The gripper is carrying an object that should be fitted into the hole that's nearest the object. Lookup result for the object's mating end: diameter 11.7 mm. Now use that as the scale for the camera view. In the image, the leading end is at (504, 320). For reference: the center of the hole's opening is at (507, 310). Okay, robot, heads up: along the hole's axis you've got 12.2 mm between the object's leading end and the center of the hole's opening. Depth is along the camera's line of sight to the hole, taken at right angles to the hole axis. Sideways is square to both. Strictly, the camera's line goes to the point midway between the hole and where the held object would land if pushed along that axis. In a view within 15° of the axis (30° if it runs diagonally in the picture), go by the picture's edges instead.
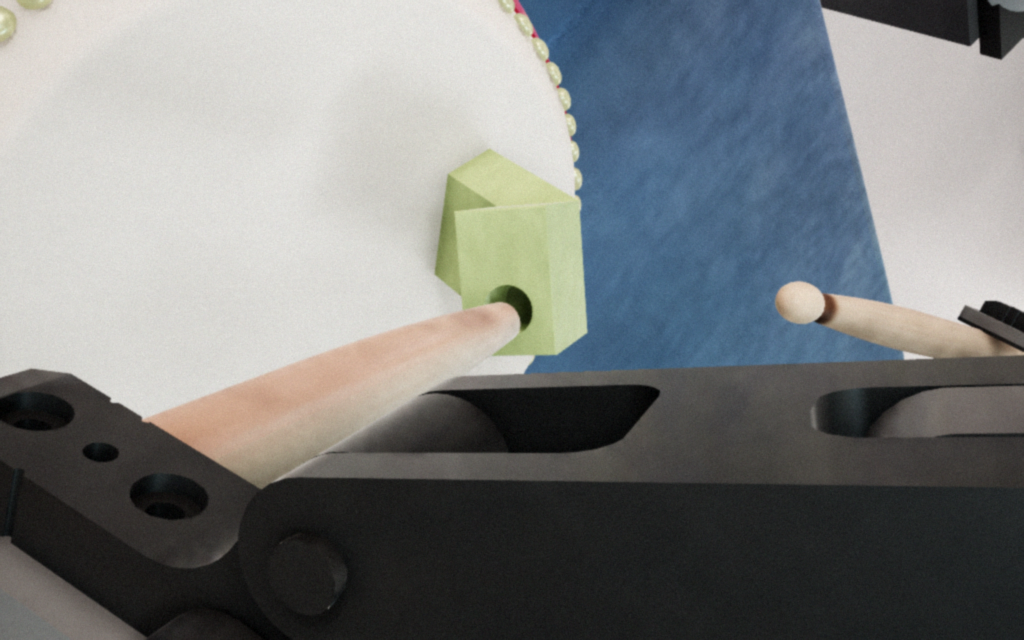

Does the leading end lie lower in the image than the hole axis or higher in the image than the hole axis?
lower
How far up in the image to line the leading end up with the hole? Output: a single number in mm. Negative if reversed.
1.9
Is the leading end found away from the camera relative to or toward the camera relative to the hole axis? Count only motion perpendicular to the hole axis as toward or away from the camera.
toward
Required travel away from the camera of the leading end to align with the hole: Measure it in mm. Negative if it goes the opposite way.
2.7
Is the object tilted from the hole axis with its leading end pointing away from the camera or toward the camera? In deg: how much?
7° toward
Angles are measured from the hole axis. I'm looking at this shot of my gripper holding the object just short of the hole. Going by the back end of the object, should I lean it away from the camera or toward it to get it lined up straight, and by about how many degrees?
Toward the camera, 7°
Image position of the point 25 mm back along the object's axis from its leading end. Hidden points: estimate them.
(453, 344)
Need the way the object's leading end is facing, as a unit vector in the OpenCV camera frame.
[0.41, -0.19, 0.89]
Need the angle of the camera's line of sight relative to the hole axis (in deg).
20
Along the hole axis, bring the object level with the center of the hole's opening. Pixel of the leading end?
(520, 313)
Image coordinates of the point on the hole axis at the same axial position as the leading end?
(491, 318)
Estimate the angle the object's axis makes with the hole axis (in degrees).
7
